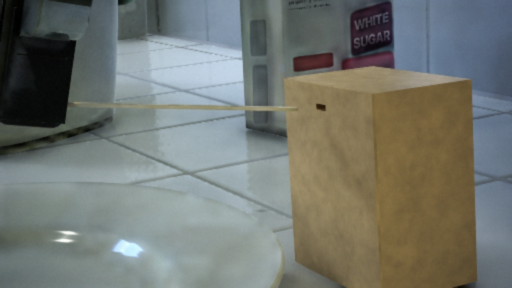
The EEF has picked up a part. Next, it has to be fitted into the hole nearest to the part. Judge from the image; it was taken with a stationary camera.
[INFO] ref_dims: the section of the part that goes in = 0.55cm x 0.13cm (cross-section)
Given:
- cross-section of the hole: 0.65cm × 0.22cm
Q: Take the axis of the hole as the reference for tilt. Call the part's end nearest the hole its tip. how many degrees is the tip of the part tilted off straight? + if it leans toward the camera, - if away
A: -9°
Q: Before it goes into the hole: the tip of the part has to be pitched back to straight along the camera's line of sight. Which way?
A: Toward the lens
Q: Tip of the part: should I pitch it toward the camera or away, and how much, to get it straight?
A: Toward, 9°
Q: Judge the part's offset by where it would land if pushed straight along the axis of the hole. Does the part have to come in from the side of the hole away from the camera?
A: Yes
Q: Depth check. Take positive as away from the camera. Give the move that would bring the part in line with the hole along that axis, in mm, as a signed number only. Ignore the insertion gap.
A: -8.6
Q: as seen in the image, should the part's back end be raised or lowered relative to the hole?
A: it should be lowered.
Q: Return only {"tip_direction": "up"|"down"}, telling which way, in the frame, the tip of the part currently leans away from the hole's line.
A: {"tip_direction": "down"}
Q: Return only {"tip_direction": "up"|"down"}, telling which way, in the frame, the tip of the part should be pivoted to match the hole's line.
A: {"tip_direction": "up"}
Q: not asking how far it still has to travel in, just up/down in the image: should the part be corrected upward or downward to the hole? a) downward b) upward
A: a
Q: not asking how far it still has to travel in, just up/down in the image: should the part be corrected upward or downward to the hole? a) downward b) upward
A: a
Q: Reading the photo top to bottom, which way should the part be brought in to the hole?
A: Toward the bottom
